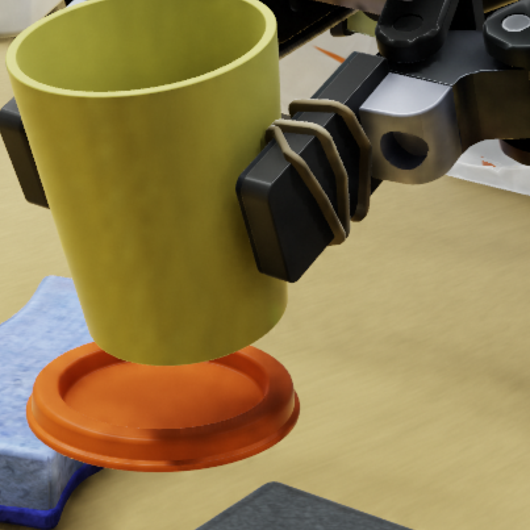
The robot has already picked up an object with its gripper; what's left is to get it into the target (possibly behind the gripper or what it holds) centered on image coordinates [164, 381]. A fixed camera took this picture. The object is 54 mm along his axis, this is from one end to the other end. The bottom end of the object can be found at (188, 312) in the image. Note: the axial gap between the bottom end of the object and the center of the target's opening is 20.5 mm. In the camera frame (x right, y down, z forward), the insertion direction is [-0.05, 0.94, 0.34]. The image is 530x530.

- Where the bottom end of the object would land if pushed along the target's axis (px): (187, 414)
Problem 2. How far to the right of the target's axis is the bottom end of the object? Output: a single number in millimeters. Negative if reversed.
4
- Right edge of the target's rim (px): (268, 381)
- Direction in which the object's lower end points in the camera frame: [0.09, 0.87, 0.49]
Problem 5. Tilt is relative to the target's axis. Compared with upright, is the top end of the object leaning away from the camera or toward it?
toward
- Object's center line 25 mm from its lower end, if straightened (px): (189, 180)
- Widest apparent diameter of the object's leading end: 203 px
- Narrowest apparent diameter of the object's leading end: 103 px
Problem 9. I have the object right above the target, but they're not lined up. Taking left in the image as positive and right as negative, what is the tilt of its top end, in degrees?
9°
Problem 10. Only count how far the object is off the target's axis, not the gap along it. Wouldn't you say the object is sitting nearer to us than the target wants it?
Yes
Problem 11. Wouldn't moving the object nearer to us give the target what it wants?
No
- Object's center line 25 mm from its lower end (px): (167, 190)
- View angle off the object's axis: 59 degrees
